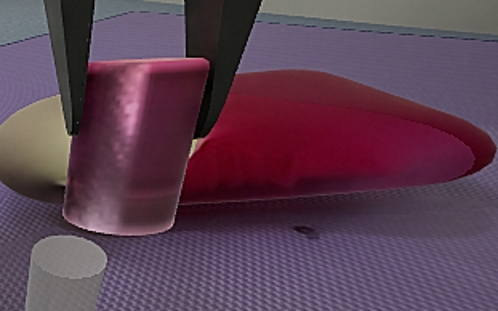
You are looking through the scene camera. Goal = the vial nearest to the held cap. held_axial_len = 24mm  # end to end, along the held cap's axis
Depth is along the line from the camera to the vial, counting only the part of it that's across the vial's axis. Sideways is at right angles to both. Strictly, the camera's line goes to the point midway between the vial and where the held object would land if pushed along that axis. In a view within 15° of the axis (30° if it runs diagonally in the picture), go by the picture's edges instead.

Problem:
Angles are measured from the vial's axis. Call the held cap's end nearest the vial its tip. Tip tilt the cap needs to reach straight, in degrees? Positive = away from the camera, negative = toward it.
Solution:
+13°
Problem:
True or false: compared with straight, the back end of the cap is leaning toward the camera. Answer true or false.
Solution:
false
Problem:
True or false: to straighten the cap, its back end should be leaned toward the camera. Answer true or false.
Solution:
true
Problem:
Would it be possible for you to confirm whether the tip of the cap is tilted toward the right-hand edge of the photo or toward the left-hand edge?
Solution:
It is tilted toward the right-hand edge.
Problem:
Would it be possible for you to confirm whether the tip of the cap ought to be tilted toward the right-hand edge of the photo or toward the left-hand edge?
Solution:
It ought to be tilted toward the left-hand edge.
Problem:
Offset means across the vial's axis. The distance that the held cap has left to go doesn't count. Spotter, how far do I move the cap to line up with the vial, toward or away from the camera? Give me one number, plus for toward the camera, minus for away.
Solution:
+4 mm
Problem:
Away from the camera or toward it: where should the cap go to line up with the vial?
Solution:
Toward it
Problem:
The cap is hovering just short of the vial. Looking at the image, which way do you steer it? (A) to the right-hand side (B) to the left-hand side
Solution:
B
